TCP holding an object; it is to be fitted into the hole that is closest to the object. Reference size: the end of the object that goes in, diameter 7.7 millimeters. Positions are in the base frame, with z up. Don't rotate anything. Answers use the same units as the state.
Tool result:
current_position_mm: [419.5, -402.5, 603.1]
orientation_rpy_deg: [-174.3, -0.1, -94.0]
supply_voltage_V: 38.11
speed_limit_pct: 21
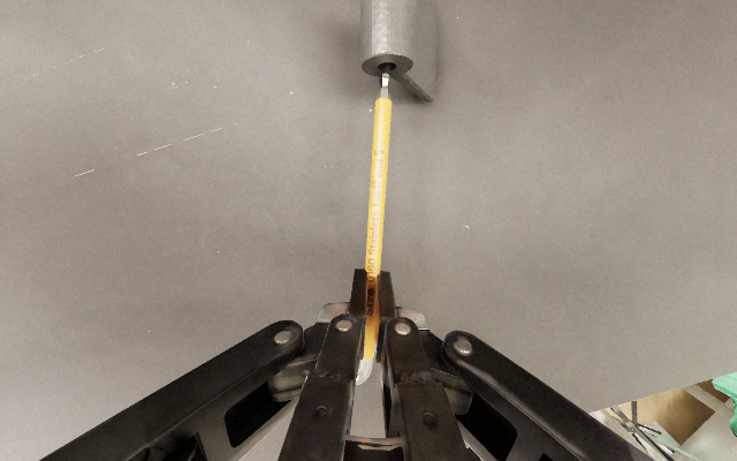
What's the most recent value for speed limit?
21%
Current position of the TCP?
[419.5, -402.5, 603.1]
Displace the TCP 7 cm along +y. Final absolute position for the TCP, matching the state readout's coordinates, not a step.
[419.5, -332.5, 603.1]
